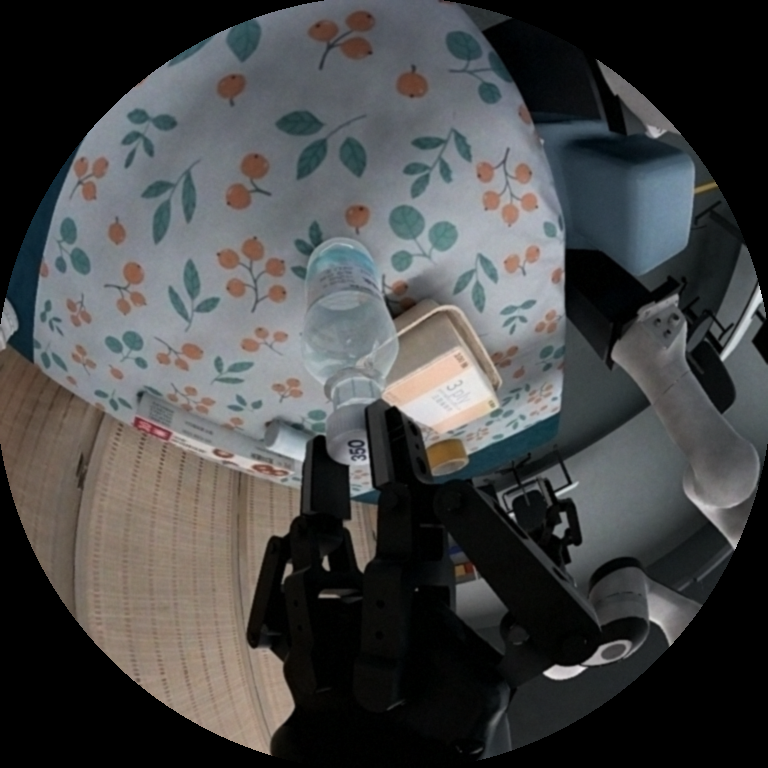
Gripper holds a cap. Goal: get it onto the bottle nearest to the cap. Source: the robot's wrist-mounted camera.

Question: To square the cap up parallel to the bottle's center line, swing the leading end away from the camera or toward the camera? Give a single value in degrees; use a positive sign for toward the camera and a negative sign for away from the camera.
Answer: 7
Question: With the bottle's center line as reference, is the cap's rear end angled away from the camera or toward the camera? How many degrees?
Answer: Toward, 7°
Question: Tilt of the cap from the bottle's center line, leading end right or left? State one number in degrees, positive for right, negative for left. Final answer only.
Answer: 0
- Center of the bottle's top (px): x=358, y=412
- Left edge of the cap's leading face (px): x=325, y=428
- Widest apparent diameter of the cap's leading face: 63 px
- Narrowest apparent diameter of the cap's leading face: 38 px
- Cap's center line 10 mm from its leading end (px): x=359, y=441
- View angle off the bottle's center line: 57°
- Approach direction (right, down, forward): [-0.18, -0.77, 0.61]
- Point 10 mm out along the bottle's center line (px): x=361, y=429
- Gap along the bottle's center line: 6 mm
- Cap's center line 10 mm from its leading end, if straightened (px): x=359, y=443
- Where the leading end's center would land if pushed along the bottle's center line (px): x=355, y=412
